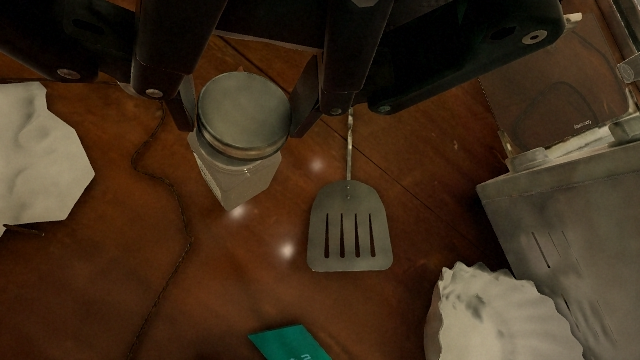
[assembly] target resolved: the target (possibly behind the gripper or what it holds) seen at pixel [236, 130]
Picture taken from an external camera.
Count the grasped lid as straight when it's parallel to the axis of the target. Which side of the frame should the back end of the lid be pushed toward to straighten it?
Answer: Left
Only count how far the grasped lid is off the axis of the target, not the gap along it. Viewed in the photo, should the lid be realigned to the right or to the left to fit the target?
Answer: Left
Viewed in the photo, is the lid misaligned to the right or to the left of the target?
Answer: Right
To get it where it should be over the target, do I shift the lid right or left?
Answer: left
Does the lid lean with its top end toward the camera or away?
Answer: away
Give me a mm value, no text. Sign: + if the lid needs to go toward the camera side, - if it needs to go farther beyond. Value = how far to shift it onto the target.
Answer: 2
